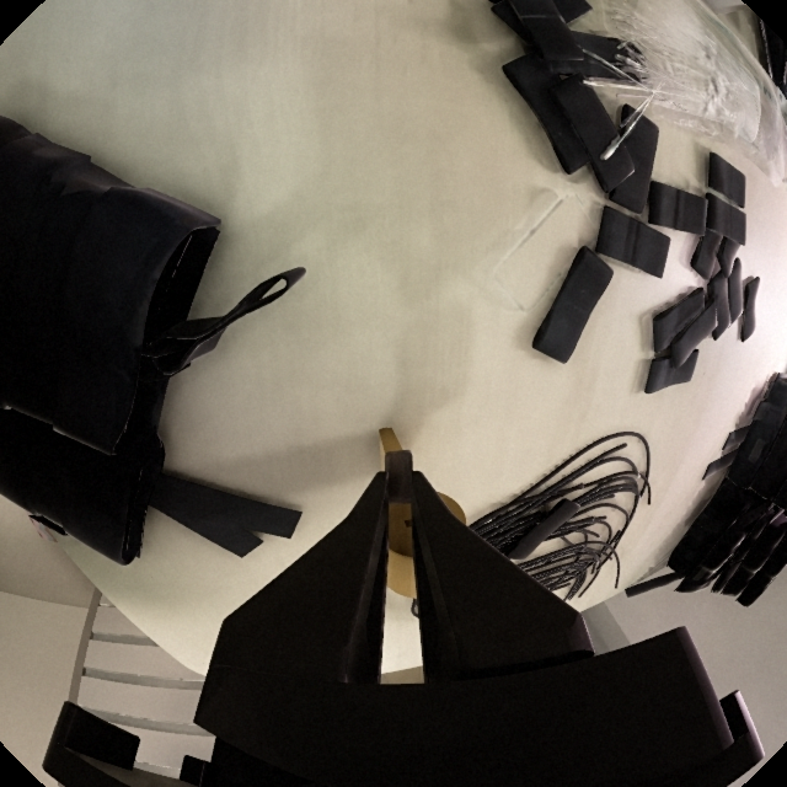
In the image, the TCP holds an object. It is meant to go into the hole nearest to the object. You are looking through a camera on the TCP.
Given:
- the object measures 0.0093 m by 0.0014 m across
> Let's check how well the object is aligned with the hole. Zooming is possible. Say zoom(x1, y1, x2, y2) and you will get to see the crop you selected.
zoom(330, 420, 470, 560)
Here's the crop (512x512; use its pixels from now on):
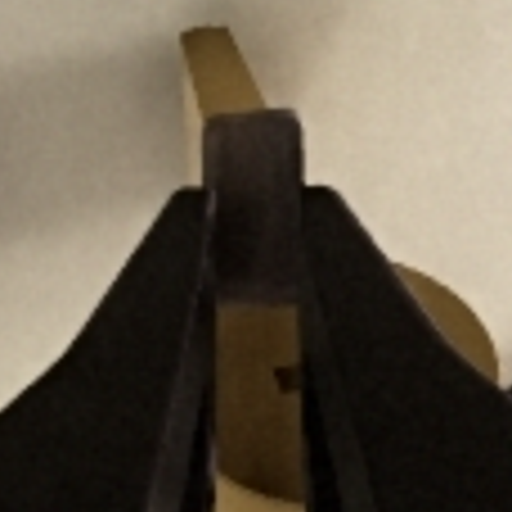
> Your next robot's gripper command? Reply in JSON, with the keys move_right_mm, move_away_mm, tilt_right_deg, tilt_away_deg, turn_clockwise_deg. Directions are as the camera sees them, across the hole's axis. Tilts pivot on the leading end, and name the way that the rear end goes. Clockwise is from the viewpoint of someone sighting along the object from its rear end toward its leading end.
{"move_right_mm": 7.2, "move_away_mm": 2.5, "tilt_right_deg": 1, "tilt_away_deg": -7, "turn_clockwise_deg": -12}
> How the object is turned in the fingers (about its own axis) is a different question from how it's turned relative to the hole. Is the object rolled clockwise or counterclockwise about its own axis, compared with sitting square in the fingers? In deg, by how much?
1.0° counterclockwise
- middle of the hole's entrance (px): [332, 369]
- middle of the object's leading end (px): [256, 302]
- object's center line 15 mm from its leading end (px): [250, 166]
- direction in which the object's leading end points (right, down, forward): [0.04, 0.92, 0.38]
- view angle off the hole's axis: 40.3°
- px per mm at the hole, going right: 10.2
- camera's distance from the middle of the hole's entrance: 13.3 cm
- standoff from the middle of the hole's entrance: 12.4 mm
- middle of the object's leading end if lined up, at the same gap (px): [335, 282]
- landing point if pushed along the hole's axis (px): [258, 389]
